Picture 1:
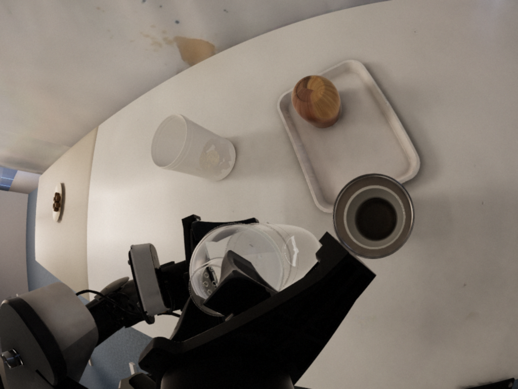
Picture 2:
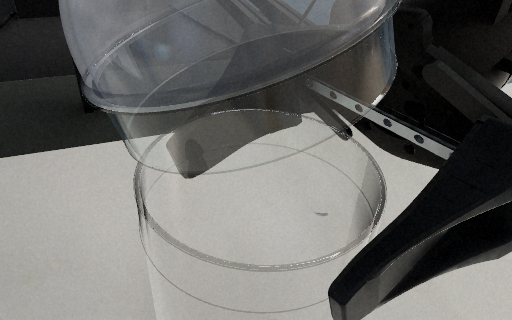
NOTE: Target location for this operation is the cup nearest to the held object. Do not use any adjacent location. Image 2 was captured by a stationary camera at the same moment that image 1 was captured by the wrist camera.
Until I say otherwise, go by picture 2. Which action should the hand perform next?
Swing the held object's rear end 18.8 degrees right, pivoting on its leading end. Shift the held object 3.9 mm right and 1.8 mm to the far side. Then guide it straight in.
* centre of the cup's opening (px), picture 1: (255, 261)
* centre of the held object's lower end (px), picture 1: (242, 264)
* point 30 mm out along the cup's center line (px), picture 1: (240, 264)
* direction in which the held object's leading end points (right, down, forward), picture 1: [0.20, 0.03, 0.98]
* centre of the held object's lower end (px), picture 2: (253, 86)
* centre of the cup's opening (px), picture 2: (260, 170)
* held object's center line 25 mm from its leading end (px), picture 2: (226, 2)
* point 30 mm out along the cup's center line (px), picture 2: (266, 92)
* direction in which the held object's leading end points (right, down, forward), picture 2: [0.28, 0.78, 0.56]
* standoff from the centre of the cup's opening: 32.9 mm
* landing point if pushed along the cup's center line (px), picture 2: (249, 172)
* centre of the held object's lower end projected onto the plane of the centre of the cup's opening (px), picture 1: (258, 261)
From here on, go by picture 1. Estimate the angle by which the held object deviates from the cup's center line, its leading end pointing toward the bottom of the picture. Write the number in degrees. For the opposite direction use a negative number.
-10.8
